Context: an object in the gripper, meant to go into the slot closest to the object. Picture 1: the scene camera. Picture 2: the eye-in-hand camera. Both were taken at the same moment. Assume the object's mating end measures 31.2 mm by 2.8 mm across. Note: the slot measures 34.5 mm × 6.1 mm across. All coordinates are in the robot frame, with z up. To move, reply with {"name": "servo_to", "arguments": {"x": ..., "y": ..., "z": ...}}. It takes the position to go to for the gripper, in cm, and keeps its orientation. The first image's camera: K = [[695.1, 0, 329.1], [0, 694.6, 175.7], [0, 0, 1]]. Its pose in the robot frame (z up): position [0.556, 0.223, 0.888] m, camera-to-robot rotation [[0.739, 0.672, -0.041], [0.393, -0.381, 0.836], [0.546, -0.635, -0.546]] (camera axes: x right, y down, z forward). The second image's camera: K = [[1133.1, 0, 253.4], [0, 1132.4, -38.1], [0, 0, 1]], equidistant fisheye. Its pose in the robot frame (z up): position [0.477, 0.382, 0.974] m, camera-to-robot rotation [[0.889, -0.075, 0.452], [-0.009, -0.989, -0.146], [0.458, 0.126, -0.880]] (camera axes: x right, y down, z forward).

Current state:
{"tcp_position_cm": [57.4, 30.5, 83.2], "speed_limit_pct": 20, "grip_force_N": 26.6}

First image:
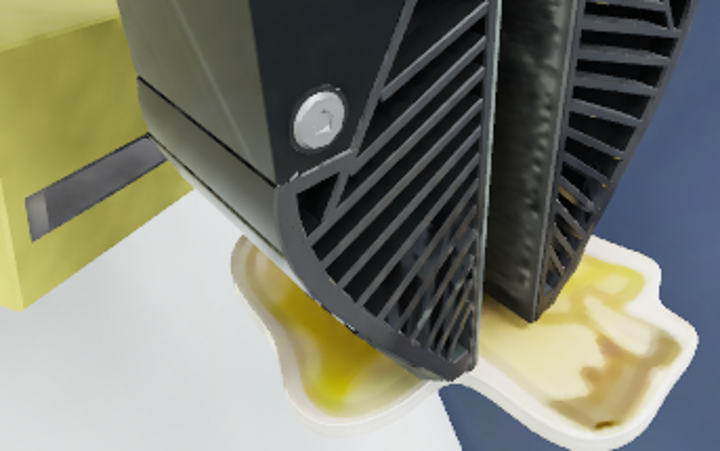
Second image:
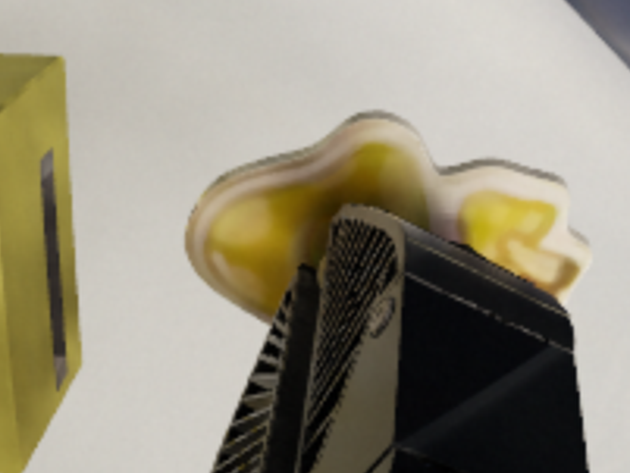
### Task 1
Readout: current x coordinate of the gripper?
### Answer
57.4

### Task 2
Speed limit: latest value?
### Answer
20%
